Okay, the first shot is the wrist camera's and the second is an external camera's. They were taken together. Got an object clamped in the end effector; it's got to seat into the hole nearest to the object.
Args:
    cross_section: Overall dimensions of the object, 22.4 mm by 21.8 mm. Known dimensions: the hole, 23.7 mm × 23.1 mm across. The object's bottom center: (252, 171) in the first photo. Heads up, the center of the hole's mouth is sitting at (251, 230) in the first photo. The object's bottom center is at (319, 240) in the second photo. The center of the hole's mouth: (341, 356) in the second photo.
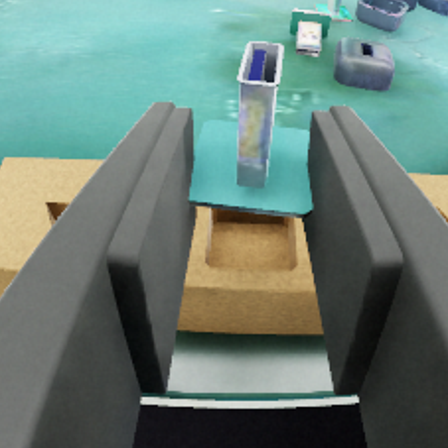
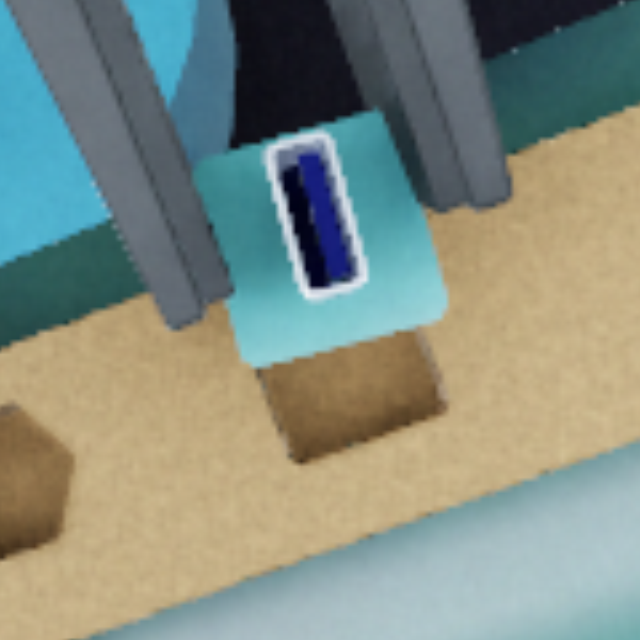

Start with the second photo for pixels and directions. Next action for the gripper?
Swing the object's tail end 3.9° up in the image, pivoting on its bottom. Roll it 5.7° counterclockwise, as seen from its tail end. Move the object 2.1 mm right and 10.2 mm down in the image. Then push it straight in.

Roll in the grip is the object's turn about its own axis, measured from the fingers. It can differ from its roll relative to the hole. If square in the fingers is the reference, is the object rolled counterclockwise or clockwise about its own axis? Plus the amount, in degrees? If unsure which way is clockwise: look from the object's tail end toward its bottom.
clockwise, 6.3°
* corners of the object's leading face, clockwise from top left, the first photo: (205, 128), (311, 140), (310, 224), (180, 209)
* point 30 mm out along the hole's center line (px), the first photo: (259, 148)
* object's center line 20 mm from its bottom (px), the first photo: (259, 77)
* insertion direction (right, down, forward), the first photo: [-0.05, 0.66, 0.75]
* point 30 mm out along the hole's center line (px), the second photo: (340, 340)
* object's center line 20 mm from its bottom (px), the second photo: (319, 219)
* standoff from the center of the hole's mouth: 34.1 mm
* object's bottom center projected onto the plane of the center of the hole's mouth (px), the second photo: (324, 281)
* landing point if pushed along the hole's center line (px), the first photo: (245, 263)

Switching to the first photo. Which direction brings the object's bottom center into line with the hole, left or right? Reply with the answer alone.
right

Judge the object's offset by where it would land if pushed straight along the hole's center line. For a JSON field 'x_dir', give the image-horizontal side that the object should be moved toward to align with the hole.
right
